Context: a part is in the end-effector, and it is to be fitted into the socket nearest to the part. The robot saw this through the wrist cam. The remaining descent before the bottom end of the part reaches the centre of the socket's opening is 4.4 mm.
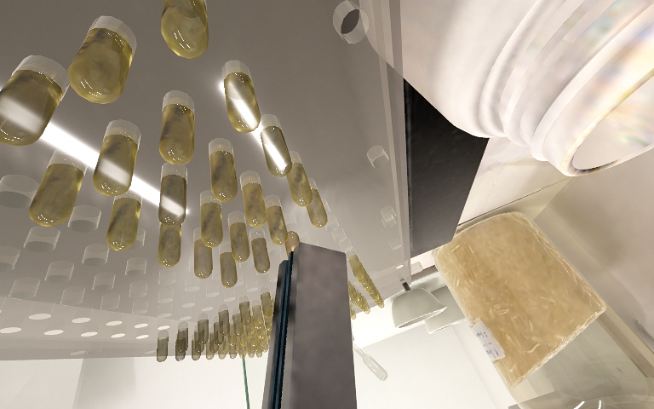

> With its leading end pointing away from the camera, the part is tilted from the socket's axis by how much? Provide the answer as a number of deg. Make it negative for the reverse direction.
-5

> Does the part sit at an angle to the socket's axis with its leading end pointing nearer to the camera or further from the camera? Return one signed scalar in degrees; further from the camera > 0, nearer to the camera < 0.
-5

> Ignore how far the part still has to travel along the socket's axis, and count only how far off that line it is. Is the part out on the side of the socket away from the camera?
No

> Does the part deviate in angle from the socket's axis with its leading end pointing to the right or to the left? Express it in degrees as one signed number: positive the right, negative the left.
+1
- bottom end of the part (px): x=289, y=232
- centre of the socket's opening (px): x=290, y=227
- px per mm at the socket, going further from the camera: 1.2
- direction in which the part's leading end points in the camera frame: [-0.29, -0.83, 0.48]
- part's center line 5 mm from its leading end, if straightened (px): x=292, y=242
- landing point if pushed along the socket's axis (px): x=287, y=223
